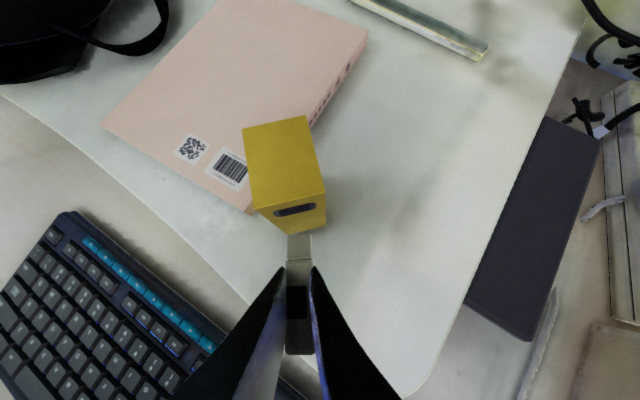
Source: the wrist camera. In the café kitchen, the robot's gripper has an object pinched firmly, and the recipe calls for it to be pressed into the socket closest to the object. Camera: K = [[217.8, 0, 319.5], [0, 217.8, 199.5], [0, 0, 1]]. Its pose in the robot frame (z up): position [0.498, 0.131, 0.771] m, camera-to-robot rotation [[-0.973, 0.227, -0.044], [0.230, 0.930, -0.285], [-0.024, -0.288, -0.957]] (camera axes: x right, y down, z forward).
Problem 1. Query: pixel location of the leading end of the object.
x=299, y=235
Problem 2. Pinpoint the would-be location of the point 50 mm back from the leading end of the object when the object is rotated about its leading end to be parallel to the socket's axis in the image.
x=322, y=343
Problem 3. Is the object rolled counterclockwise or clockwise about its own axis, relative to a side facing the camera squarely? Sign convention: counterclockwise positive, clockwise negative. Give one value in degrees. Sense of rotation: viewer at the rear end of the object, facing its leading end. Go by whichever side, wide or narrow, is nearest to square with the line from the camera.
14
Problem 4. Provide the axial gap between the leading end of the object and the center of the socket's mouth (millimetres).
12.1 mm
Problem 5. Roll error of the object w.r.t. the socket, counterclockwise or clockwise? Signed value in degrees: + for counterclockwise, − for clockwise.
7
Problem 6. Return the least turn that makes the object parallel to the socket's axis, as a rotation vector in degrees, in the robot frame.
[-2, 0, 11]
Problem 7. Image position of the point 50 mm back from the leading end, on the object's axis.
x=301, y=348
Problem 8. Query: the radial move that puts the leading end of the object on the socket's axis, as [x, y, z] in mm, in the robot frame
[-0.9, 0.0, 5.1]
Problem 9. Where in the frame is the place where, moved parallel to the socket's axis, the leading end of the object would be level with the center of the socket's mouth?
x=294, y=212
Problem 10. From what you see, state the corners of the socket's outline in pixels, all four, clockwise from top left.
x=273, y=211, x=313, y=202, x=314, y=208, x=279, y=217
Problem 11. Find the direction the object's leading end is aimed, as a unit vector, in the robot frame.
[-0.19, -0.98, -0.04]
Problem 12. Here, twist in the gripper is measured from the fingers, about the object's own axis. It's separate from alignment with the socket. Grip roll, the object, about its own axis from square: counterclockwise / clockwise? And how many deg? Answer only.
Counterclockwise, 8°
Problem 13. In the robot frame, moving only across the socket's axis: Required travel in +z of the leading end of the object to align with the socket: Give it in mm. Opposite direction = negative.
5.1
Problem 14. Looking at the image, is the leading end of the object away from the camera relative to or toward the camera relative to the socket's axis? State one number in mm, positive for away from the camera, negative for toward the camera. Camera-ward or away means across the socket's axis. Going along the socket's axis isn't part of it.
5.1
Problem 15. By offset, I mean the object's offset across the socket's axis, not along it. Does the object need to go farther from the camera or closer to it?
Closer to the camera, by 5.1 mm.
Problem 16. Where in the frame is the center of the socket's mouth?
x=295, y=210
